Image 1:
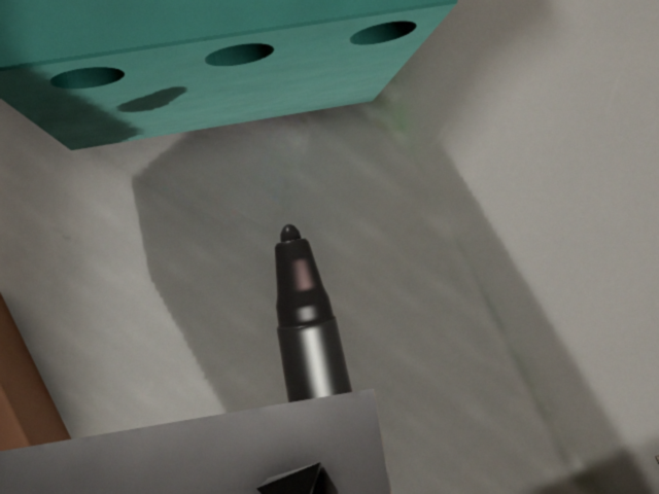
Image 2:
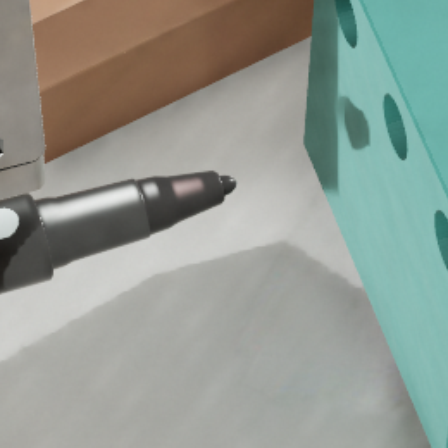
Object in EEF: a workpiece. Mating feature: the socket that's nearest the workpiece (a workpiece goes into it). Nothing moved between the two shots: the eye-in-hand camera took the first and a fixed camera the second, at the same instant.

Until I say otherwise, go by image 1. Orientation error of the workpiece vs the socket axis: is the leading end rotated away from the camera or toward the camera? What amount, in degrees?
Toward, 2 deg
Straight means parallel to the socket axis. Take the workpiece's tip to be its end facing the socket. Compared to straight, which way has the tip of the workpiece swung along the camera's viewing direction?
Toward the camera
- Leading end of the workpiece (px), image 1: (288, 224)
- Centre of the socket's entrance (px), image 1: (239, 55)
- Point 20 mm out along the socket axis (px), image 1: (261, 167)
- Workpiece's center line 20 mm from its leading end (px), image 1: (308, 335)
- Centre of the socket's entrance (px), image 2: (395, 126)
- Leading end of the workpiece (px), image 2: (236, 181)
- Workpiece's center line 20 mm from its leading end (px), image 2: (127, 212)
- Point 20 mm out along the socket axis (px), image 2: (288, 154)
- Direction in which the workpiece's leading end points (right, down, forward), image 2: [0.95, -0.25, 0.19]
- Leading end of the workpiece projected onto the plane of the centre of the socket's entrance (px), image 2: (400, 138)
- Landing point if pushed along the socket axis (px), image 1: (255, 52)
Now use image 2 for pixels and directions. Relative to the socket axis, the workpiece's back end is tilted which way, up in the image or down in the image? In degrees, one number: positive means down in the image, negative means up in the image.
1
